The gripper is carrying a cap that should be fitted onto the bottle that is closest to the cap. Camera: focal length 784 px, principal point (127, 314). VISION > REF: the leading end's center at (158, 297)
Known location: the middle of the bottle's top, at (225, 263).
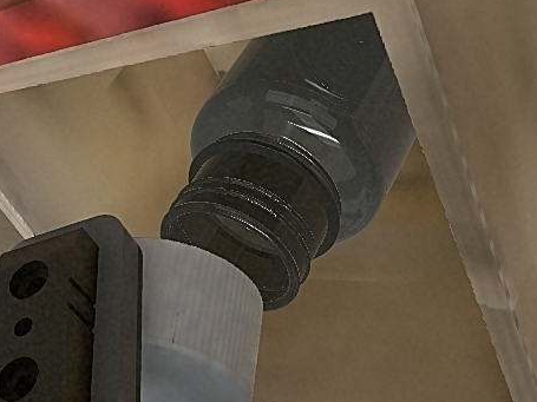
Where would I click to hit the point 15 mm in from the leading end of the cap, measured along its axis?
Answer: (144, 373)

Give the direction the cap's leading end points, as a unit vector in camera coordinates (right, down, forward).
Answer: [0.18, -0.86, 0.48]

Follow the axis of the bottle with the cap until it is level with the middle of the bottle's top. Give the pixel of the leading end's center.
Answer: (222, 198)

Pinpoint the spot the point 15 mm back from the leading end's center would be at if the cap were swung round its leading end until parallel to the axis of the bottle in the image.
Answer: (116, 363)

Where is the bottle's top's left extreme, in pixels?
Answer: (159, 222)

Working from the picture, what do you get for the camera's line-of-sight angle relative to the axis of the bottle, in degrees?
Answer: 57 degrees

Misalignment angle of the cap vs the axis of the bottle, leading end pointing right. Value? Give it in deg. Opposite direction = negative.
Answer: -19

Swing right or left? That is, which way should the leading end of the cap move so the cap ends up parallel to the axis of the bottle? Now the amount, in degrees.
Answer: right, 19 degrees

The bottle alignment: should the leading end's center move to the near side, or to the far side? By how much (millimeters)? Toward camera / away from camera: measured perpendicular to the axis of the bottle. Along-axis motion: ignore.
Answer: far side, 18.7 mm

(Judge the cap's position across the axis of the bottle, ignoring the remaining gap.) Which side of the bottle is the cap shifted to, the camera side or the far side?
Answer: The camera side, 18.7 mm.
